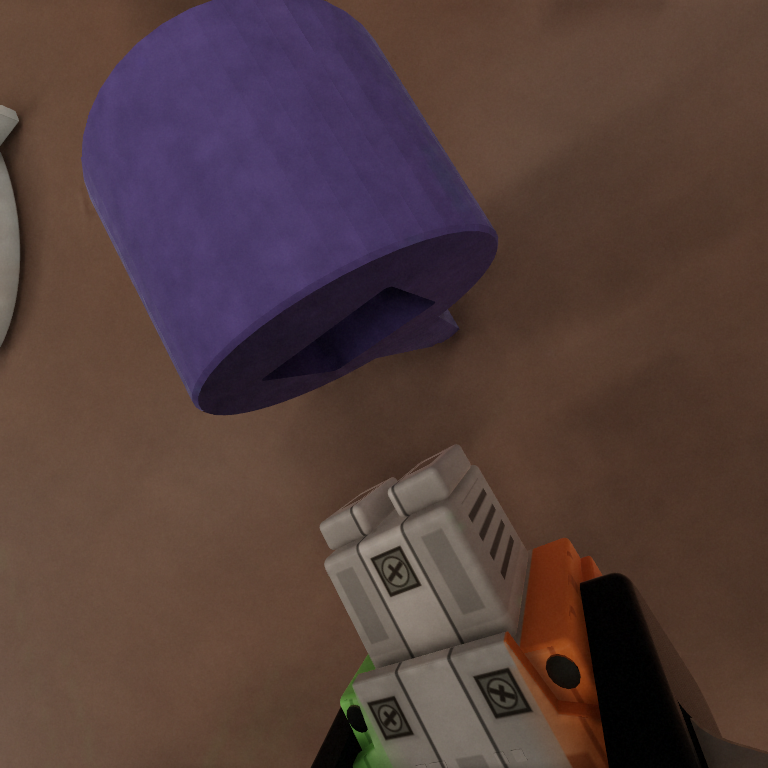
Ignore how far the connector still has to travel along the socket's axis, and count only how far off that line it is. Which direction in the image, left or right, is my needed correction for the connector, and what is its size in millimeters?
Right, 6.5 mm
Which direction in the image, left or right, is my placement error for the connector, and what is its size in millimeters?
Left, 6.5 mm
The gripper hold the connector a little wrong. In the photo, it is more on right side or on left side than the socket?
Left side
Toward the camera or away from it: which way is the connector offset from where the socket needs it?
Away
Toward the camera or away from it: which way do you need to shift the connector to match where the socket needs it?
Toward
